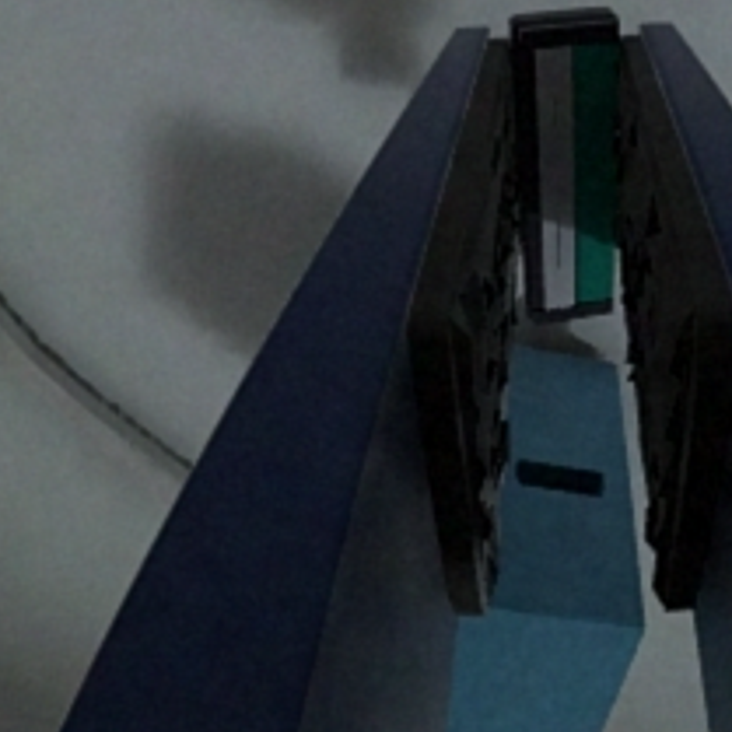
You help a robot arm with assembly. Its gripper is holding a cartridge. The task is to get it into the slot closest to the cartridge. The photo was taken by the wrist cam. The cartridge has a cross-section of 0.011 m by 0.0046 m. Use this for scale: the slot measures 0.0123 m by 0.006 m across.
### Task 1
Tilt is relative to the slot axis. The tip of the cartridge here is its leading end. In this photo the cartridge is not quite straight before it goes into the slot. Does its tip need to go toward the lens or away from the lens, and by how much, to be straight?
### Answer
Toward the lens, 18.0°

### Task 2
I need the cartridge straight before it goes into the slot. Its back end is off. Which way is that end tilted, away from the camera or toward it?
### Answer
Toward the camera.

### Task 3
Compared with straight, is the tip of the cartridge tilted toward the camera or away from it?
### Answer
The tip is tilted 18.0° away from the camera.

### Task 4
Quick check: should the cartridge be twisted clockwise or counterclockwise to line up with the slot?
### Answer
clockwise

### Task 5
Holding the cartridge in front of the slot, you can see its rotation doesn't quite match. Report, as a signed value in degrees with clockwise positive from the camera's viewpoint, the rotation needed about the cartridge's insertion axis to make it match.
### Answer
+14.0 degrees

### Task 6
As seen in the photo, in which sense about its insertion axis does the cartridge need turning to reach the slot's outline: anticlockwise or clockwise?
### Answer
clockwise

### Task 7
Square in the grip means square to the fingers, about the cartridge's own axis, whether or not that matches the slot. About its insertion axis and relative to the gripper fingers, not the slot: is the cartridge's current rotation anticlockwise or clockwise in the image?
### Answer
anticlockwise

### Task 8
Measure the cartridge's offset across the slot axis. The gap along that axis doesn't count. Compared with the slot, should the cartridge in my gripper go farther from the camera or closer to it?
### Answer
It should go closer to the camera.

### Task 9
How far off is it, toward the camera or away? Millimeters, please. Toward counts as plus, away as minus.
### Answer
-1.4 mm

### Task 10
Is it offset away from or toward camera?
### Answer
Away

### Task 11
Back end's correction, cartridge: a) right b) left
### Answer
a

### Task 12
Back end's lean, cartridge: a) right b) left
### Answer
b

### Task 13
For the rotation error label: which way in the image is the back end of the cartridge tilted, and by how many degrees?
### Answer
Left, 9.5°

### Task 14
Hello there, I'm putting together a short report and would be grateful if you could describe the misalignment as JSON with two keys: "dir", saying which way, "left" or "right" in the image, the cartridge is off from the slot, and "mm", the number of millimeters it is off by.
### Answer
{"dir": "left", "mm": 3.8}
